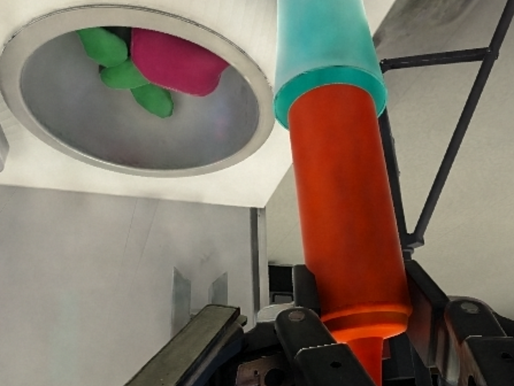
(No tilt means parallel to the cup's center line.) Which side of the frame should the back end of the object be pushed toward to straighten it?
Left
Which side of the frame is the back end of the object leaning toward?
Right
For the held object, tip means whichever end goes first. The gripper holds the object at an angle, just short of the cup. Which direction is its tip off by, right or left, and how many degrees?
Left, 2 degrees
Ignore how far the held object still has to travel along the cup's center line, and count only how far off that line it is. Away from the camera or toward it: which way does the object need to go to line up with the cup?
away
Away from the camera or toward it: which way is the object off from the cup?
toward
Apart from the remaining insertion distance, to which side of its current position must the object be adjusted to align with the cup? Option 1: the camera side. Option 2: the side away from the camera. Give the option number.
2
